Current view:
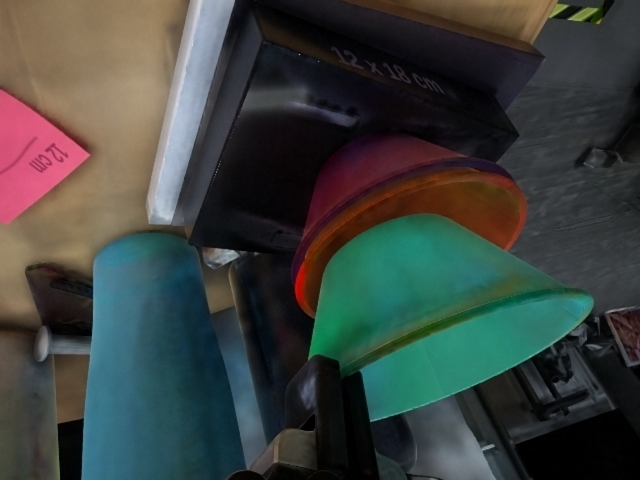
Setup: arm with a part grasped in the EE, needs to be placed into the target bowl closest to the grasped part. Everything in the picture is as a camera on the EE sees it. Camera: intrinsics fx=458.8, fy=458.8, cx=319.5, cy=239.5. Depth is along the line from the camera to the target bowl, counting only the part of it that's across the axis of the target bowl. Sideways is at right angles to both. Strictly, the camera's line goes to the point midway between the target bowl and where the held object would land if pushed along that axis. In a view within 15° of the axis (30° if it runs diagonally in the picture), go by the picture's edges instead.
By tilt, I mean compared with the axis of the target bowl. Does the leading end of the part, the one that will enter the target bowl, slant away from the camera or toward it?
toward
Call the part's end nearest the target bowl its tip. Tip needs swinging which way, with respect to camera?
Away from the camera.
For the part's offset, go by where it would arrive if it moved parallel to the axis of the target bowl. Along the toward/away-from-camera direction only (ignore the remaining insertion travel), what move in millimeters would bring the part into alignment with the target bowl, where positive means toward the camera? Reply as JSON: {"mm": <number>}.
{"mm": -24}
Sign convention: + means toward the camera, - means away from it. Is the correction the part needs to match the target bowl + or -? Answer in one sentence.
The correction is -.
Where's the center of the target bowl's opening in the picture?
x=412, y=263
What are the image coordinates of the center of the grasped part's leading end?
x=388, y=255
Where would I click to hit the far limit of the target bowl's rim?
x=430, y=303
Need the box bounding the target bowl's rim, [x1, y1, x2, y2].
[305, 181, 518, 321]
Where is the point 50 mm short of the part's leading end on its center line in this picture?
x=436, y=358
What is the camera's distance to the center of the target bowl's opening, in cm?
23.4 cm
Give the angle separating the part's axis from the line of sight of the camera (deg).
64°
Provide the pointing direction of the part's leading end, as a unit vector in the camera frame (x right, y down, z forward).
[-0.30, -0.80, 0.52]
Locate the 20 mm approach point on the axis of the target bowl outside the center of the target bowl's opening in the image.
x=429, y=296
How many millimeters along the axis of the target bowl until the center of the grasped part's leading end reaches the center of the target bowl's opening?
4 mm
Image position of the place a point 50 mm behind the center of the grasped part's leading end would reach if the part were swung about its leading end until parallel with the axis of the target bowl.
x=436, y=355
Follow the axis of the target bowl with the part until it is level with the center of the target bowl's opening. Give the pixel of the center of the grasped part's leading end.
x=385, y=248
